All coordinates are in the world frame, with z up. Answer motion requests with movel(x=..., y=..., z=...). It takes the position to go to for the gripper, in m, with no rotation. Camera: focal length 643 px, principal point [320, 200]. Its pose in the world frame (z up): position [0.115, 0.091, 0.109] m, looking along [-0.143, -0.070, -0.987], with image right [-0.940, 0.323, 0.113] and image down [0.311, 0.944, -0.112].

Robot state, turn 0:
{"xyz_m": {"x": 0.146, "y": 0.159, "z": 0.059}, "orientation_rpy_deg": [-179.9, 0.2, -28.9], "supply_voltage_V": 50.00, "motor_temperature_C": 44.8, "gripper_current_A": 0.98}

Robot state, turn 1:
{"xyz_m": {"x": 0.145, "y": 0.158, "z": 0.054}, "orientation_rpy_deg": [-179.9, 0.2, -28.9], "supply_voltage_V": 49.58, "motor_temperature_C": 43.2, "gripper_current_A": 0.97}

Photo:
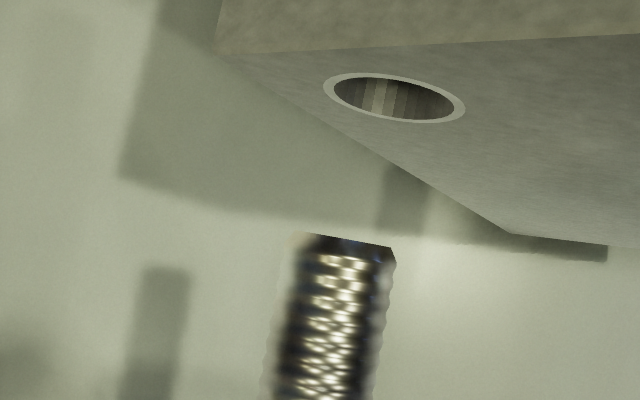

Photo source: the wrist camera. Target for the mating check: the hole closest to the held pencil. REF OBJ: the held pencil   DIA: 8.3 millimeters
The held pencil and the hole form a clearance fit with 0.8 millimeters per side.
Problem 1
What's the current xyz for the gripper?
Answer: {"x": 0.145, "y": 0.158, "z": 0.054}
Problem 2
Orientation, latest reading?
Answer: [-179.9, 0.2, -28.9]
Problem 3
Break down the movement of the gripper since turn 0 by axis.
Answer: {"x": -0.001, "y": -0.001, "z": -0.005}
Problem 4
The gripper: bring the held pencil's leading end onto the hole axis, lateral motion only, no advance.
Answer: movel(x=0.143, y=0.159, z=0.050)
